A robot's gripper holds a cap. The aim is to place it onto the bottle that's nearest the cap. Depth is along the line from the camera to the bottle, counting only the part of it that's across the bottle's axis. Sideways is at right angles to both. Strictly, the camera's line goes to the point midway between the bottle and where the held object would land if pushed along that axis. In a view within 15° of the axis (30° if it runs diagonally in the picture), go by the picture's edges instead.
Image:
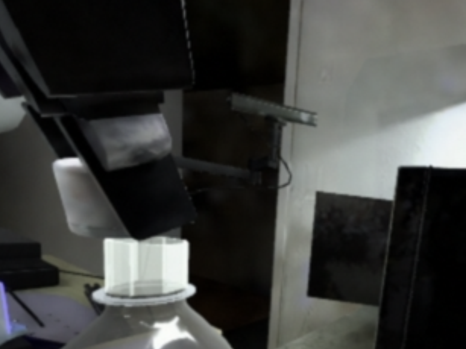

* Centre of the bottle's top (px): [149, 240]
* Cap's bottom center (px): [130, 225]
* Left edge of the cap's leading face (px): [69, 227]
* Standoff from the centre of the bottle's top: 5.0 mm
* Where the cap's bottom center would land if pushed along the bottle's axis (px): [130, 238]
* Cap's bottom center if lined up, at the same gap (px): [149, 227]
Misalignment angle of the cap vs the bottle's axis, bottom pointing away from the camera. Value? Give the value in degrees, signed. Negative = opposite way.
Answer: 11
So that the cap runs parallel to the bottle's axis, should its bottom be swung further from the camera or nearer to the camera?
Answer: Nearer
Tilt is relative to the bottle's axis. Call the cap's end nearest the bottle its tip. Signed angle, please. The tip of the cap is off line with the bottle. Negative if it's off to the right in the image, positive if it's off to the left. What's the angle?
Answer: -7°
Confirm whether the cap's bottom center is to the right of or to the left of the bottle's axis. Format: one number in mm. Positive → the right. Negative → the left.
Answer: -5.7
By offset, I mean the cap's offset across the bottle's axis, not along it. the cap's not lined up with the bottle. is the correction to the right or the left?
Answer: to the right
